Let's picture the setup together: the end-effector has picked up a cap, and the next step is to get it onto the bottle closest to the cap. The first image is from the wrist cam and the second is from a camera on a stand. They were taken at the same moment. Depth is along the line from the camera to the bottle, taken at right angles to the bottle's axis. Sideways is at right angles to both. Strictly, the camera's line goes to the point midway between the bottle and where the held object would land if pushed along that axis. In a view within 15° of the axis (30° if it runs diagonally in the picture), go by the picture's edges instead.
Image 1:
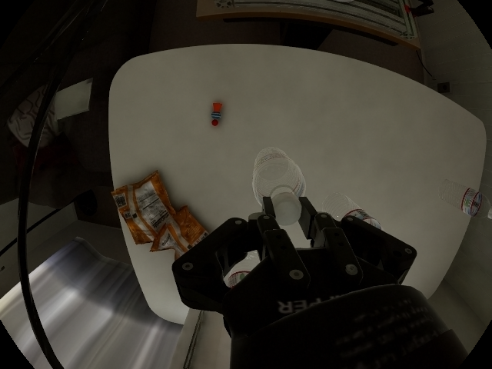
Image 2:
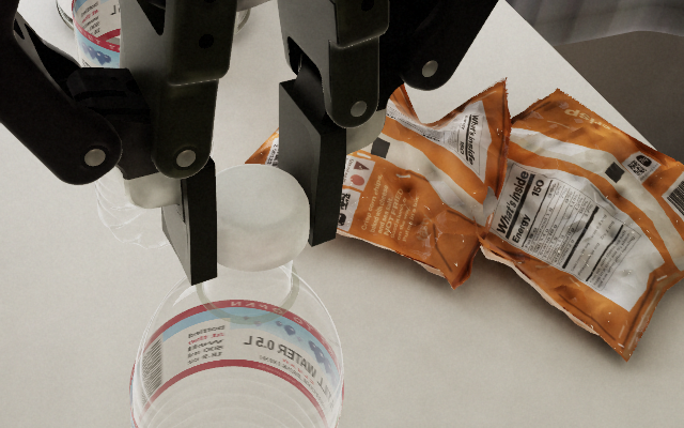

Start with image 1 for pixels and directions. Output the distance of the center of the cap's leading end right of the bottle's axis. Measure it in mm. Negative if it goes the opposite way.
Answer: -1.5
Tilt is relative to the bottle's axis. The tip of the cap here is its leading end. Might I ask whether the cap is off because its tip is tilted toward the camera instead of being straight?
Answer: Yes
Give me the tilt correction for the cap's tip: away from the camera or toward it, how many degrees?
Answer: Away from the camera, 4°
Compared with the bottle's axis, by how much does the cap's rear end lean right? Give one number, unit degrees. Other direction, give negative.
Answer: +1
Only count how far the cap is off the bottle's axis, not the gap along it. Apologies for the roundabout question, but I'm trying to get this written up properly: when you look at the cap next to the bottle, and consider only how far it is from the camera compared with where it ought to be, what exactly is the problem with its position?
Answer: It's too far from the camera
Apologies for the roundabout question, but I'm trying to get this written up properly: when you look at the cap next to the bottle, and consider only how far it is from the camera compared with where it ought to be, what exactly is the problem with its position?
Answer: It's too far from the camera
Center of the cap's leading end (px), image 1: (284, 206)
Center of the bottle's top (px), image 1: (284, 202)
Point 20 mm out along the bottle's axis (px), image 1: (287, 211)
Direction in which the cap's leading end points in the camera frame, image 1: [0.01, -0.33, 0.94]
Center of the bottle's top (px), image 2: (249, 256)
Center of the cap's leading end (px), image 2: (253, 231)
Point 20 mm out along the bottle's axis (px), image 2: (253, 201)
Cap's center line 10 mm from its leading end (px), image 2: (252, 202)
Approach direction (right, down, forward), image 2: [-0.12, 0.69, 0.71]
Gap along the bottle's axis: 7.7 mm
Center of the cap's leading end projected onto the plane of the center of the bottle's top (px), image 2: (251, 251)
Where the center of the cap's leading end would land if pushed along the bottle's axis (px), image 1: (283, 203)
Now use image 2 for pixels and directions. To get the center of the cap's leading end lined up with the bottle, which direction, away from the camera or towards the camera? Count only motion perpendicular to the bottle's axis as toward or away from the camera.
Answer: Towards
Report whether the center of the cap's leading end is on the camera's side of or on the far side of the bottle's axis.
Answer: Far side
